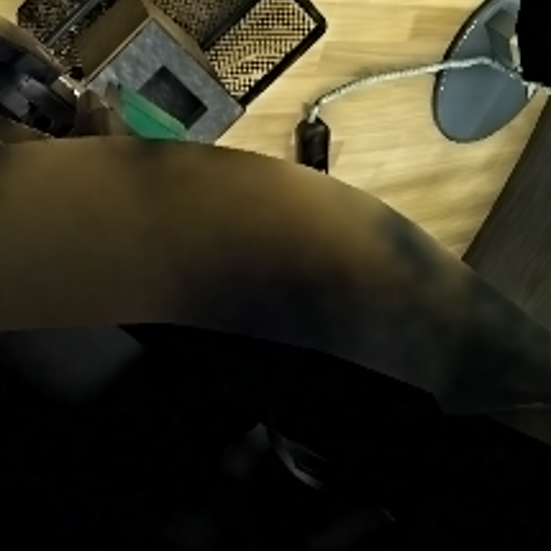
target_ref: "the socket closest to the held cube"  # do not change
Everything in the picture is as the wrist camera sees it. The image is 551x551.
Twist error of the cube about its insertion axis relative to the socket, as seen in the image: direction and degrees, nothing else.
counterclockwise 10.2°
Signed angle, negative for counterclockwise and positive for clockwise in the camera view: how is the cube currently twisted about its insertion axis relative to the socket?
-10.2°
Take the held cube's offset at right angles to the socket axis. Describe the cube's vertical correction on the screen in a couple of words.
Move it down
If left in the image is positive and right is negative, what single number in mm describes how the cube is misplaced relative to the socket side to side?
+14 mm
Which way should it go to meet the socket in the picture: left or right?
Right
